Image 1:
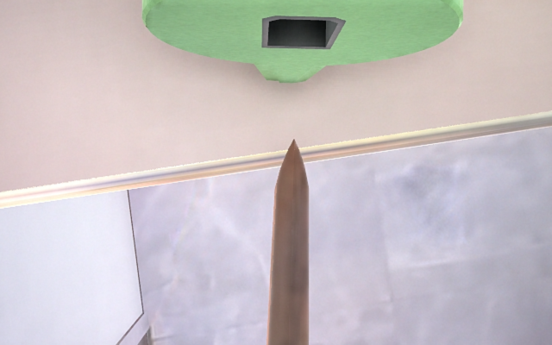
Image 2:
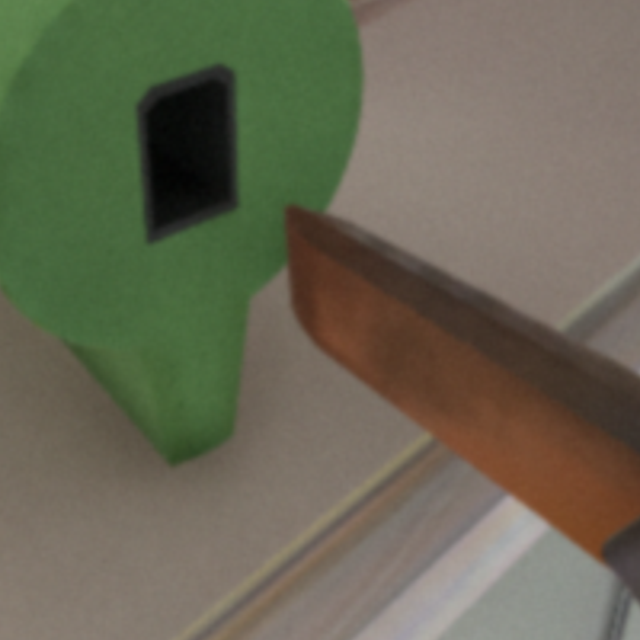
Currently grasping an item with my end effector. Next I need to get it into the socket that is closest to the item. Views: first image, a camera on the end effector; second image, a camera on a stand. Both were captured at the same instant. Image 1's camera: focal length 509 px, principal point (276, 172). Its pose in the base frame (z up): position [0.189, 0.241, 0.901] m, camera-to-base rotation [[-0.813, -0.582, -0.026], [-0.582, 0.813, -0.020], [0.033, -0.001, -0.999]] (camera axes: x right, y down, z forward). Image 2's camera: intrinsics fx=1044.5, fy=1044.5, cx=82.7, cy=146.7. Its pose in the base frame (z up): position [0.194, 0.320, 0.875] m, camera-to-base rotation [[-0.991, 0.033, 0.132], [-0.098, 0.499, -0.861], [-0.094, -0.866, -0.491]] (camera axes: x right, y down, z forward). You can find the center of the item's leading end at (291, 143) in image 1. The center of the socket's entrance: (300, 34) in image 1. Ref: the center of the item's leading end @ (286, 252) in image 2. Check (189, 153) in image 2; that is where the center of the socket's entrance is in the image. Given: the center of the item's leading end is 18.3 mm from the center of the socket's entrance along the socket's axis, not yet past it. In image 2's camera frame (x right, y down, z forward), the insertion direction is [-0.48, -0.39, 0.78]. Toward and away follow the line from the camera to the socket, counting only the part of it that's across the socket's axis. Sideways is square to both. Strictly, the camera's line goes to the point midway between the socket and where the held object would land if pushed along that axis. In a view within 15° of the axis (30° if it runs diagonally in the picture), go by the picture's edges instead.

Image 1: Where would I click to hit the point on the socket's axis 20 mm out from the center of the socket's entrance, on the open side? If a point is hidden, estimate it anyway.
(298, 152)
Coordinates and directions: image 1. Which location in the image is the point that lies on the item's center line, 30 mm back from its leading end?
(287, 319)
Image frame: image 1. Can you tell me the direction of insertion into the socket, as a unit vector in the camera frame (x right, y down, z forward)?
[0.02, -1.00, 0.00]
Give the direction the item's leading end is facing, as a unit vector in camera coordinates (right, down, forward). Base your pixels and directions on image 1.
[0.03, -0.99, 0.10]
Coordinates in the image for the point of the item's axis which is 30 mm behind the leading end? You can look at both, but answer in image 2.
(531, 407)
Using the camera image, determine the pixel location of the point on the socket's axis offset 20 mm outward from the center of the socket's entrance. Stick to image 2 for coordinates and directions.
(305, 234)
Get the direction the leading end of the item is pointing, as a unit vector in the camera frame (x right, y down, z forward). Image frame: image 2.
[-0.46, -0.31, 0.83]
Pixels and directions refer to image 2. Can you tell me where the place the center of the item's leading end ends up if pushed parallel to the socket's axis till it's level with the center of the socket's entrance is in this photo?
(184, 176)
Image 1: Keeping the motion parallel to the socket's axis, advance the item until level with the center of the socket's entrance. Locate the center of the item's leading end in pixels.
(293, 38)
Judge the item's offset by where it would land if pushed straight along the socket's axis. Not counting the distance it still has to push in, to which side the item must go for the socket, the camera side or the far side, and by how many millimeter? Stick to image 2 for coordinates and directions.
To the camera side, 1.4 mm.
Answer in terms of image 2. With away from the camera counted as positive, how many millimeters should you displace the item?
-1.4 mm
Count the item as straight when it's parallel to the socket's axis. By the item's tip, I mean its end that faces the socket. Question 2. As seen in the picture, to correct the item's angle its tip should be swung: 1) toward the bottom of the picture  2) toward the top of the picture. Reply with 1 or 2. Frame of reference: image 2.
2
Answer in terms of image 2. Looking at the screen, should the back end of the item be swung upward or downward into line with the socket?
downward
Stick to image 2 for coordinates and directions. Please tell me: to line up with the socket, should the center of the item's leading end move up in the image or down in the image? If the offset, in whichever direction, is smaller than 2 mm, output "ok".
up
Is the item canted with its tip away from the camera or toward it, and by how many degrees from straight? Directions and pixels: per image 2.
Tip away from the camera, 5°
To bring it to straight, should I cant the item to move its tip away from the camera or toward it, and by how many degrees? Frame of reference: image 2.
Tip toward the camera, 5°
